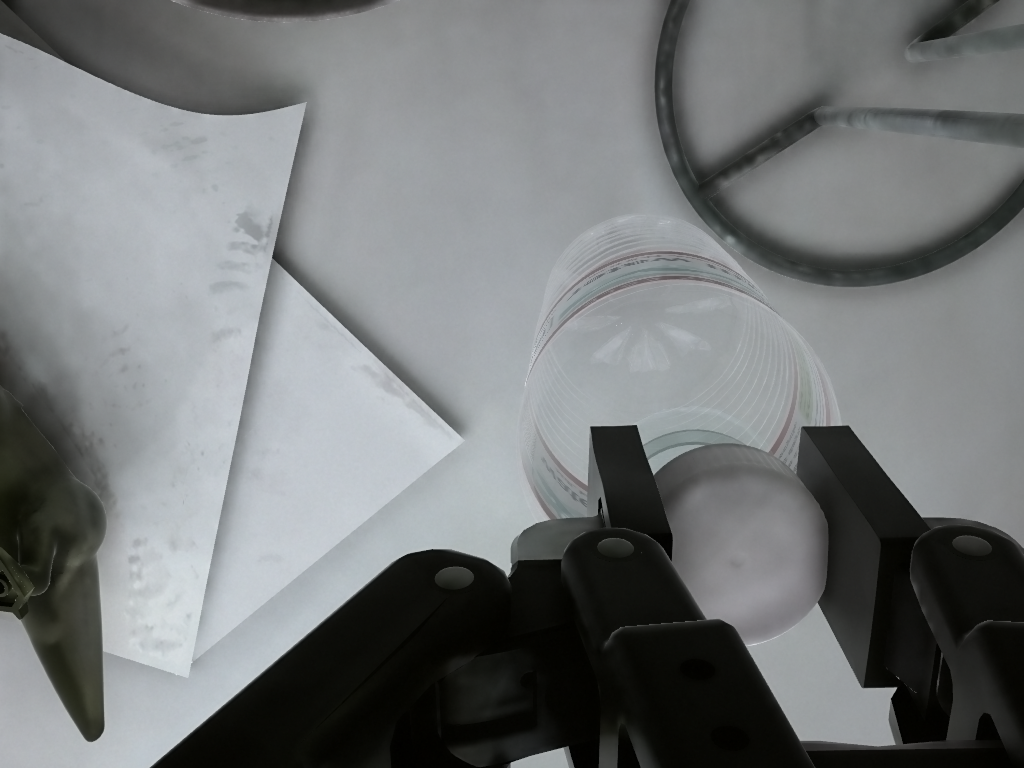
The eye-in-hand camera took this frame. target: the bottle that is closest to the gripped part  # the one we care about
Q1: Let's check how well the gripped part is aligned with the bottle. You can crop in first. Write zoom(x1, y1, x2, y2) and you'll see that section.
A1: zoom(520, 280, 860, 620)
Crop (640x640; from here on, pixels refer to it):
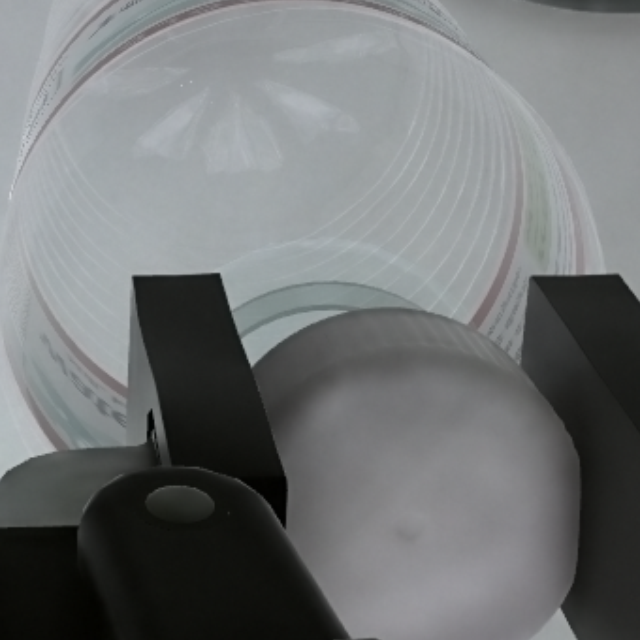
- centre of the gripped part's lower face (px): (381, 476)
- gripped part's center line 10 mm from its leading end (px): (407, 522)
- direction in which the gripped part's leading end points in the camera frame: [-0.01, -0.20, 0.98]
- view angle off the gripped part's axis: 22°
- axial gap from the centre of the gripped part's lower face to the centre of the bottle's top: 14.5 mm
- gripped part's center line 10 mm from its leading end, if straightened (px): (398, 529)
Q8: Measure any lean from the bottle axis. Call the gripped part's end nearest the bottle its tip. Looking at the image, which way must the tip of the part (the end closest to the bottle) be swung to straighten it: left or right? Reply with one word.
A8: right
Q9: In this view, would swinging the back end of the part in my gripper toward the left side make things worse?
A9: No
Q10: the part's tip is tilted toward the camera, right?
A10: no
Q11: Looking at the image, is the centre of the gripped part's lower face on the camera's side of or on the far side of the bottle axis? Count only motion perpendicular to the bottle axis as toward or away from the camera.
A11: camera's side
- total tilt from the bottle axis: 5°
